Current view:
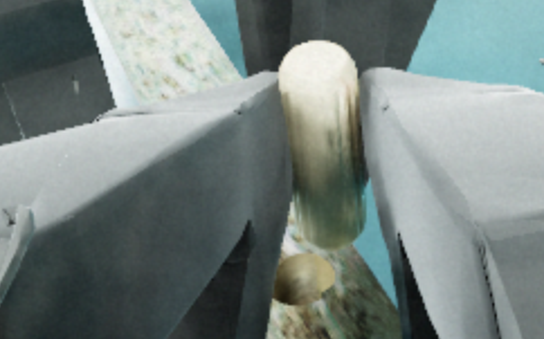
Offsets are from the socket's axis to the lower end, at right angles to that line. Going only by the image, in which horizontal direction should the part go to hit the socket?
Leftward
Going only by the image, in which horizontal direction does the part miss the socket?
Rightward
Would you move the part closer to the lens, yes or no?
No
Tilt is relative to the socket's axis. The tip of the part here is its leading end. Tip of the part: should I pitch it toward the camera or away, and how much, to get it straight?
Toward, 7°
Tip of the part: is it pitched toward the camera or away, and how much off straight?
Away, 7°
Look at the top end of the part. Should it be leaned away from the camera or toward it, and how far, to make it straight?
Away from the camera, 7 degrees
